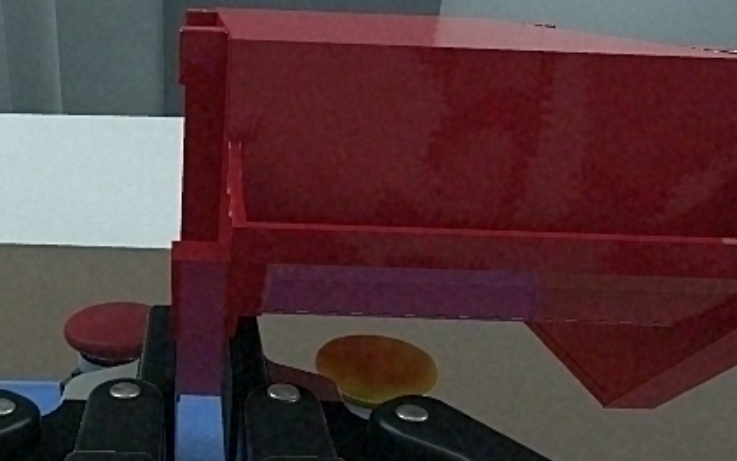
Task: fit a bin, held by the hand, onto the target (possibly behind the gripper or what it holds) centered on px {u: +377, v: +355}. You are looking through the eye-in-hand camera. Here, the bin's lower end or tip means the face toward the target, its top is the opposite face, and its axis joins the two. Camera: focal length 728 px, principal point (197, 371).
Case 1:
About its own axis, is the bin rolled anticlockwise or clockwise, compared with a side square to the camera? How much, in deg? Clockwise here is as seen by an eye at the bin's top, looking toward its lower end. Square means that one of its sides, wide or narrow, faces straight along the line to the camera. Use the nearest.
14 degrees anticlockwise
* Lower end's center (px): (355, 288)
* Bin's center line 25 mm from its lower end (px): (367, 209)
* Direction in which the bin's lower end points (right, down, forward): [-0.04, 0.88, 0.48]
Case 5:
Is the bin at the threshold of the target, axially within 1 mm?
No
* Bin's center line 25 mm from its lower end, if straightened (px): (366, 209)
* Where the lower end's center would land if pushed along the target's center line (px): (347, 351)
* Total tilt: 1 degree
